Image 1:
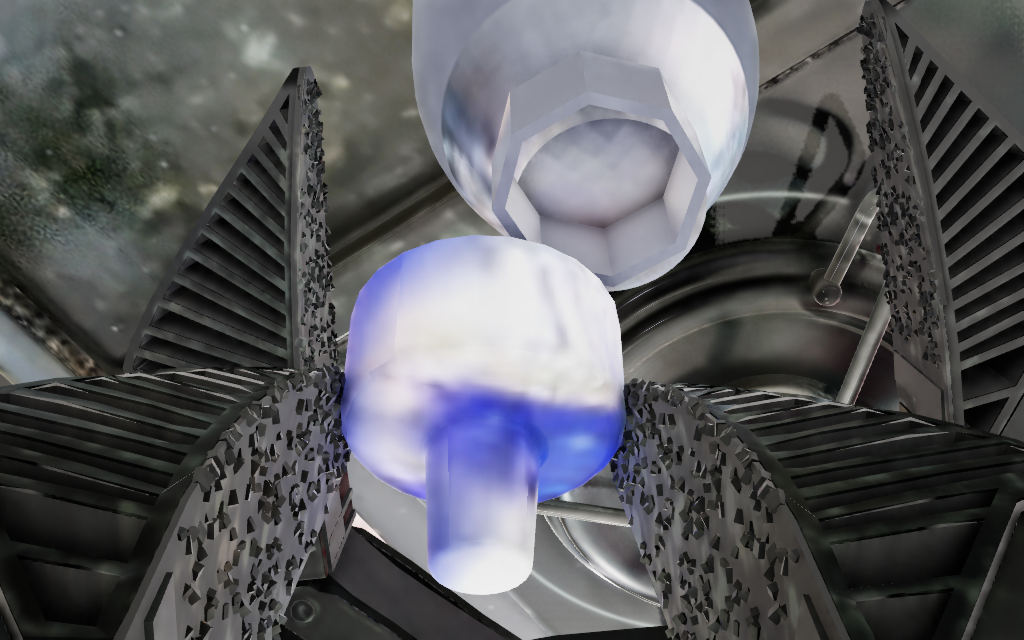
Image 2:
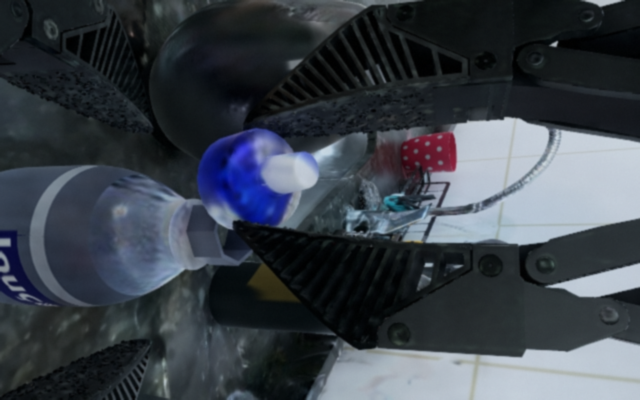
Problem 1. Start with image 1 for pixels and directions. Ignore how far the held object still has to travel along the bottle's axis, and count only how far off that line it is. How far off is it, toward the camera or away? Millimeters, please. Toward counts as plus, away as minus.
-11.4 mm
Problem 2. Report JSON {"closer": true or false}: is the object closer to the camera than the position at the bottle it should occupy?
{"closer": false}
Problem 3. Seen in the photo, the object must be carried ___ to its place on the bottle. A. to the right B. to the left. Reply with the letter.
A
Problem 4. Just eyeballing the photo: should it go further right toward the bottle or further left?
It should go further right.
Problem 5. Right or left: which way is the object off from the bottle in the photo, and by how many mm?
Left, 14.1 mm
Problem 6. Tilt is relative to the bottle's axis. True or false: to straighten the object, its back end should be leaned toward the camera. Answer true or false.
true
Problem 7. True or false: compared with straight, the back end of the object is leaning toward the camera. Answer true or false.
false
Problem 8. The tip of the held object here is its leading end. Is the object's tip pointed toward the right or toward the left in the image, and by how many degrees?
Toward the right, 2°
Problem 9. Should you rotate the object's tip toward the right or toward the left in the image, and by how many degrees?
Toward the left, 2°
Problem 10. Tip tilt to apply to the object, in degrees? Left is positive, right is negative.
+2°
